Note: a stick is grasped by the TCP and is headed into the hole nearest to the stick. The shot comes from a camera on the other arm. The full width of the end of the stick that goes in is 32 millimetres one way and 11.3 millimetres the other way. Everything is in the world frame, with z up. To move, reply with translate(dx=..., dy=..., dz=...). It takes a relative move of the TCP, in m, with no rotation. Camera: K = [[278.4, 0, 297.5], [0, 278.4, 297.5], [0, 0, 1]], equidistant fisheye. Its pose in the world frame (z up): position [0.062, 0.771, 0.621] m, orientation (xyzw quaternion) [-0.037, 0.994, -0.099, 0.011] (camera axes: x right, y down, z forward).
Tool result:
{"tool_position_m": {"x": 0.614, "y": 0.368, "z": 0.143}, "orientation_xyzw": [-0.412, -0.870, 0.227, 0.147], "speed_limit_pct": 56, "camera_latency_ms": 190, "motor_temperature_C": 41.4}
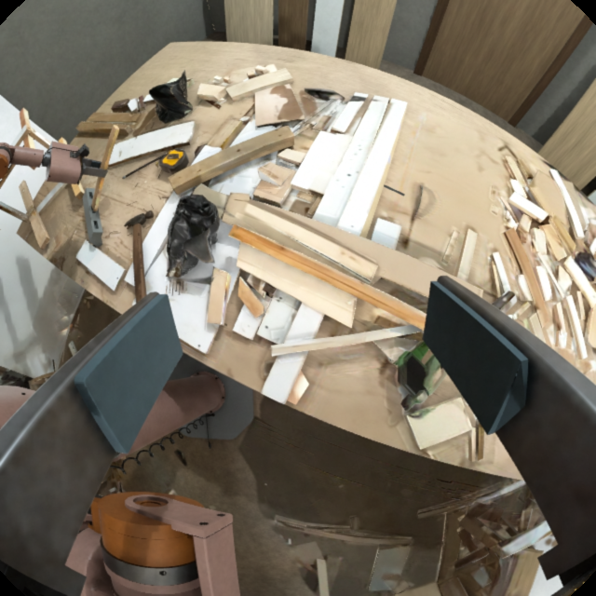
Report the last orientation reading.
[-0.412, -0.870, 0.227, 0.147]
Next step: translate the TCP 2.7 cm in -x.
translate(dx=-0.027, dy=0.000, dz=0.000)
